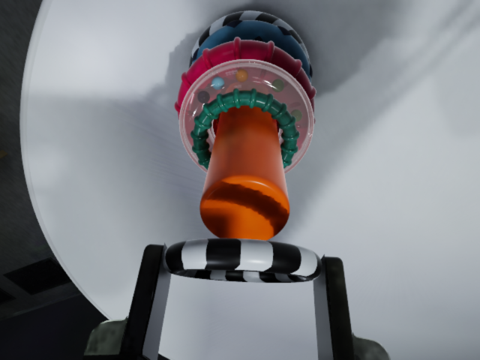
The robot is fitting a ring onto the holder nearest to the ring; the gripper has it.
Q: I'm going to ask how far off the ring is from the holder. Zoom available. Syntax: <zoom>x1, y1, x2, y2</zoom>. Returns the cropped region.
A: <zoom>180, 140, 400, 360</zoom>
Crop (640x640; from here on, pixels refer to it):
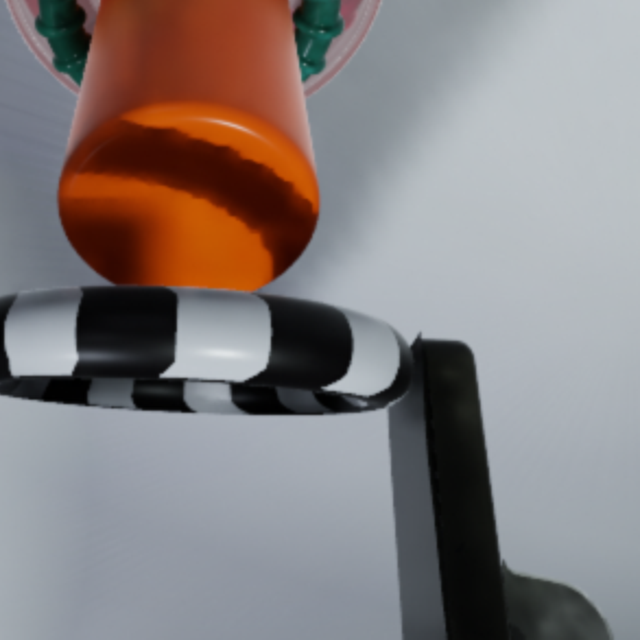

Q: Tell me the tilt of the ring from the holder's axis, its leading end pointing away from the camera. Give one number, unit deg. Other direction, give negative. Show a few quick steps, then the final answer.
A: If it were straight, the ring would be seen about 48° from end-on
It's seen about 81° from end-on
Its rear end leans 81 - 48 = 33° further from the camera, so its leading end points nearer to the camera
Answer: -33

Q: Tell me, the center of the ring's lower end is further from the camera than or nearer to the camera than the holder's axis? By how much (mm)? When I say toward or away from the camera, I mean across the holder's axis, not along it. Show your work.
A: Leading end at (184, 320), holder at (187, 220)
Gap along the axis ≈ 20.4 mm
Pushed straight on, it lands at (187, 219)
Its miss has a component of 0.9 px nearer to the camera
Scale that way ≈ 4.92 px/mm
Offset = 0.9 / 4.92 = 0.2 mm
Answer: 0.2 mm nearer

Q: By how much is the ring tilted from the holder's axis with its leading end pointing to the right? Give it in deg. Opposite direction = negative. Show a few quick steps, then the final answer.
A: Leading end at (184, 320)
10 mm back along its center line: (180, 397)
If it were straight, that would be at (182, 380)
The difference has a component of 1.5 px to the left
At about 7.75 px/mm, that's 1.5 / 7.75 = 0.2 mm
Its rear end leans asin(0.2 / 10) = 1° that way, so its leading end points to the right
Answer: 1

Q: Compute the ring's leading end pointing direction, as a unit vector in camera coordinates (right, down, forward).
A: [0.06, -0.93, 0.35]
